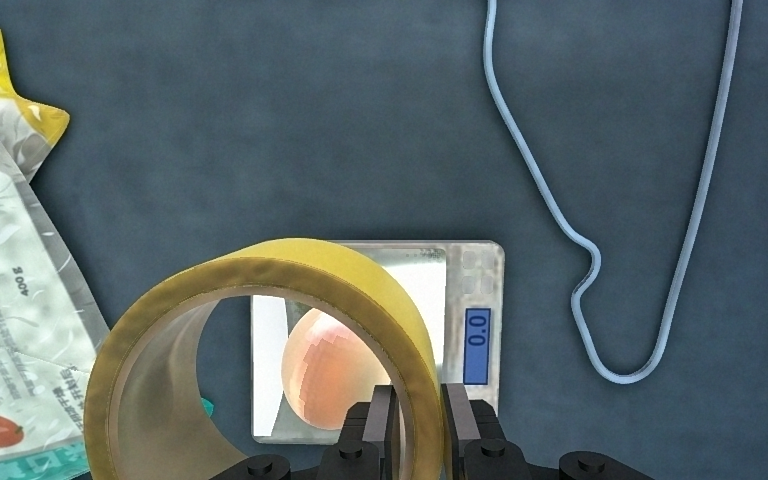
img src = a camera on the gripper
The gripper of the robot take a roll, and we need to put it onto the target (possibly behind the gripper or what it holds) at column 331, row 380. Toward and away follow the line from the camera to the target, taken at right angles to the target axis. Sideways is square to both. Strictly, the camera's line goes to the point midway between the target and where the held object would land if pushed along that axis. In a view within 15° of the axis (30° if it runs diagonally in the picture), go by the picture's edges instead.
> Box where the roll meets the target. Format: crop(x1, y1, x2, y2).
crop(50, 60, 470, 480)
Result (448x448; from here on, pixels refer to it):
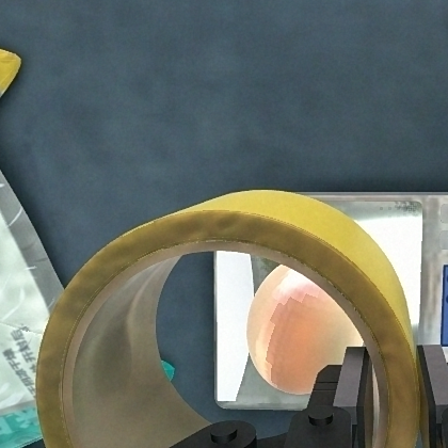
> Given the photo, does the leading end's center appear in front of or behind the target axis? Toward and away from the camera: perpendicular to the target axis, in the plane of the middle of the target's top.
In front
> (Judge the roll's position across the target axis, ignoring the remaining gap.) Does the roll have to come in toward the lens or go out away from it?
out
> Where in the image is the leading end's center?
[267, 332]
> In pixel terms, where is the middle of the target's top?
[299, 341]
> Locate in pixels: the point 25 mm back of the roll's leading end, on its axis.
[249, 361]
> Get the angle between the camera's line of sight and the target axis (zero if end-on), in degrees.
22
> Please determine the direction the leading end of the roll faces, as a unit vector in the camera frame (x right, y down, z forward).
[0.06, -0.10, 0.99]
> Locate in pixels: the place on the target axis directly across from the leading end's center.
[294, 354]
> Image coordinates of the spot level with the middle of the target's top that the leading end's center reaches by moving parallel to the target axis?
[273, 321]
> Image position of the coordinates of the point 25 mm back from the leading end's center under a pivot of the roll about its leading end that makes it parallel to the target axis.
[250, 360]
